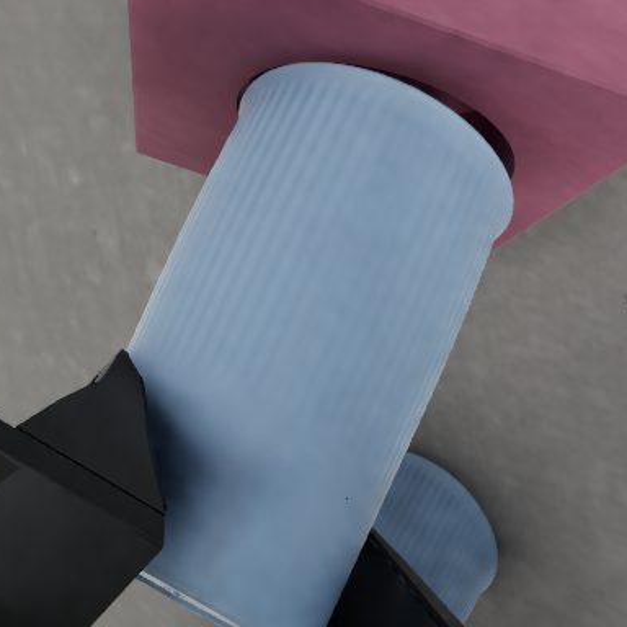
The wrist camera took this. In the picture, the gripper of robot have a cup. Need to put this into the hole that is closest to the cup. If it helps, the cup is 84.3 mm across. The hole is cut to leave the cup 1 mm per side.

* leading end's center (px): (369, 164)
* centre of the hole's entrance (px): (371, 143)
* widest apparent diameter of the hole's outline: 286 px
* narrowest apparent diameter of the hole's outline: 127 px
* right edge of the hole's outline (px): (509, 181)
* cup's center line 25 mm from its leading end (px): (337, 237)
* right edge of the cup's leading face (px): (508, 221)
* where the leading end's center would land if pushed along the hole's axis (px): (377, 137)
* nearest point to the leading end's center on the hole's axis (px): (363, 170)
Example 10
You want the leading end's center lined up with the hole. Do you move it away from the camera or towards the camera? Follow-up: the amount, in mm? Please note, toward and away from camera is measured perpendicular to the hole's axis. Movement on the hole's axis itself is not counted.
5 mm away
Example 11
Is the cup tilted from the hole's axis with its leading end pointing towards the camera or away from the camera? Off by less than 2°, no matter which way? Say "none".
away
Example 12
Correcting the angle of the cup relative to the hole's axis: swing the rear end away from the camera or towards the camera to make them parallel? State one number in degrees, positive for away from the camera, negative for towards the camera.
8
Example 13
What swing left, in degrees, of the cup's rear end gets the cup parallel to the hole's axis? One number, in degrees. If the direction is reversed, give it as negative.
-8
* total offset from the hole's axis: 5 mm
